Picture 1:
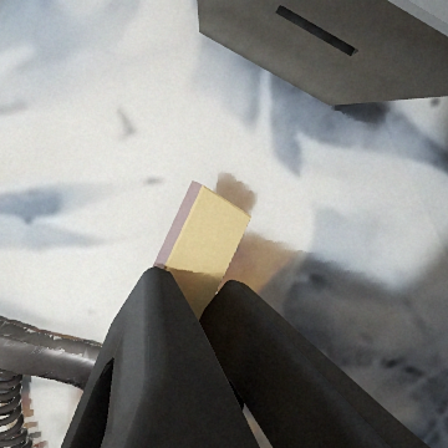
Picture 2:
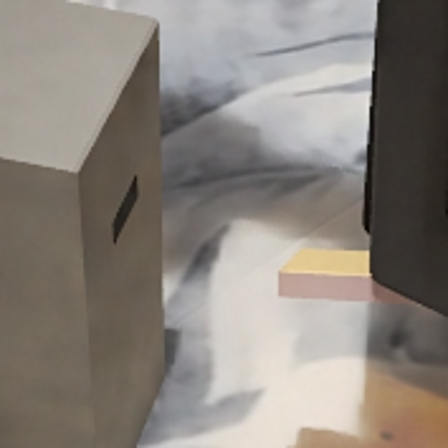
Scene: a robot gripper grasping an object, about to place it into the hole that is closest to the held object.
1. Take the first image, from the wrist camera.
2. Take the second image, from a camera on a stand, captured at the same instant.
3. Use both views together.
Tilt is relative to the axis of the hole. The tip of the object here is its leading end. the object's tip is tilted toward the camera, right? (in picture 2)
no
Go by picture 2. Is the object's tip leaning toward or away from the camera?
It's leaning away from the camera.
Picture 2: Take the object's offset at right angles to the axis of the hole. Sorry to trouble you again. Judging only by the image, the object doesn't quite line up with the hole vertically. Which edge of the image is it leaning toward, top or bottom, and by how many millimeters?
Bottom, 4.3 mm
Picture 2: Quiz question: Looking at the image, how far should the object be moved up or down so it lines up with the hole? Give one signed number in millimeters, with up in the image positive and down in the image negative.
+4.3 mm
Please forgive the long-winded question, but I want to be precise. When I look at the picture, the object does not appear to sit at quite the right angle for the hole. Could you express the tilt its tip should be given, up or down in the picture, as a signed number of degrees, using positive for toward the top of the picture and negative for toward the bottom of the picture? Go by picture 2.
+8°
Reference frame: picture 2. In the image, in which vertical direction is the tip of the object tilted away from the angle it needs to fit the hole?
Down
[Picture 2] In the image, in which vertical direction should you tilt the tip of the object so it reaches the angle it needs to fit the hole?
Up
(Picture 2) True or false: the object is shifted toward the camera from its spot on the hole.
False
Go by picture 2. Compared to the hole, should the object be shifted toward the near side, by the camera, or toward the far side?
Toward the near side, 4.8 mm.
